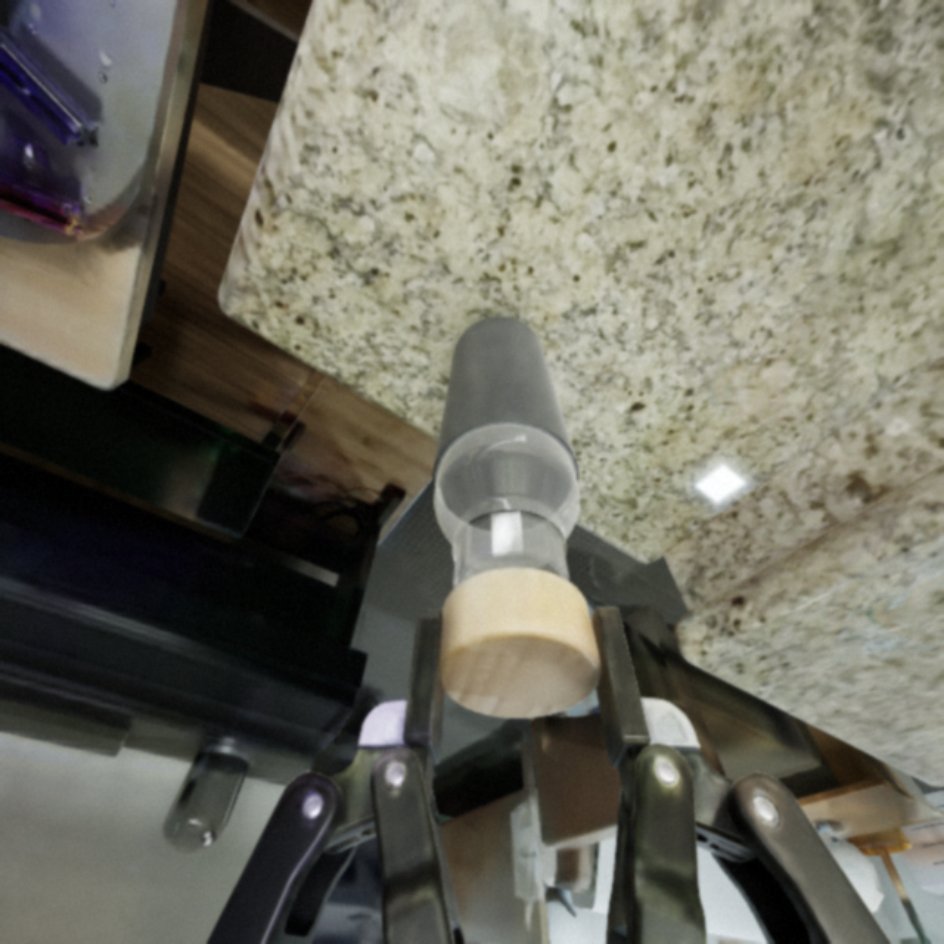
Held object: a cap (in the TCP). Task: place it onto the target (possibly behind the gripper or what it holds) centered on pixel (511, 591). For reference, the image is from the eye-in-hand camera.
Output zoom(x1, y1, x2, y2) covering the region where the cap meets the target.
zoom(380, 460, 650, 730)
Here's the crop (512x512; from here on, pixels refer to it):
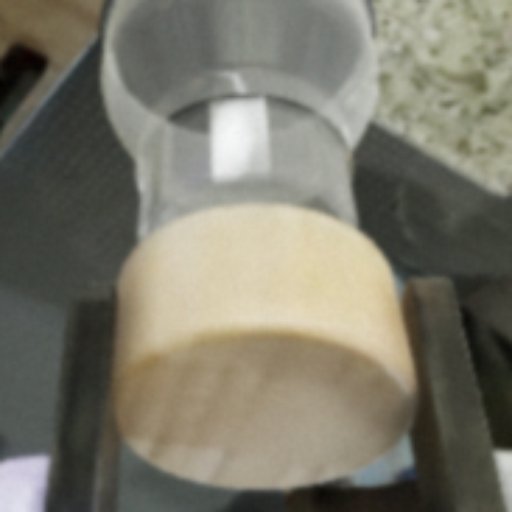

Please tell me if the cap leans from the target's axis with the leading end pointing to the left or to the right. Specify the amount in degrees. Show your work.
Leading end at (253, 293)
20 mm back along its center line: (260, 400)
If it were straight, that would be at (260, 401)
The difference has a component of 0.8 px to the right
At about 6.25 px/mm, that's 0.8 / 6.25 = 0.1 mm
Its tail end leans asin(0.1 / 20) = 0° that way
Answer: 0°

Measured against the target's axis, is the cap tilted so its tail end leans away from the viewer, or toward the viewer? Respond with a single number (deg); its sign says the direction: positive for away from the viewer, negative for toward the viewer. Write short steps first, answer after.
Leading end at (253, 293)
20 mm back along its center line: (260, 400)
If it were straight, that would be at (260, 401)
The difference has a component of 0.8 px toward the viewer
At about 3.3 px/mm, that's 0.8 / 3.3 = 0.2 mm
Its tail end leans asin(0.2 / 20) = 1° that way, so its leading end points away from the viewer
Answer: -1

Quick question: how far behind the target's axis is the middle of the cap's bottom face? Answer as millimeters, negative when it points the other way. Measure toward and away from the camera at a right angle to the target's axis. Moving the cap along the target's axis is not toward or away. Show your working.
Leading end at (253, 293), target at (248, 248)
Gap along the axis ≈ 12.1 mm
Pushed straight on, it lands at (250, 239)
Its miss has a component of 8.5 px toward the viewer
Scale that way ≈ 3.32 px/mm
Offset = 8.5 / 3.32 = 2.6 mm
Answer: -2.6

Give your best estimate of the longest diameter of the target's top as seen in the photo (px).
220

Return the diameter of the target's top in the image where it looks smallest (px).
140

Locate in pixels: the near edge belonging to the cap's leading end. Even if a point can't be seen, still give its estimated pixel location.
(248, 200)

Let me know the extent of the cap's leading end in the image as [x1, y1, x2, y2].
[117, 200, 392, 370]

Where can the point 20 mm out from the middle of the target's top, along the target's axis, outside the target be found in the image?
(253, 342)

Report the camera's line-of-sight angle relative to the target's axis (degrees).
52

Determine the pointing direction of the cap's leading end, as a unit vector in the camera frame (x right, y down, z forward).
[0.02, -0.58, 0.81]

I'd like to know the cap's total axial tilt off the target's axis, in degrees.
1
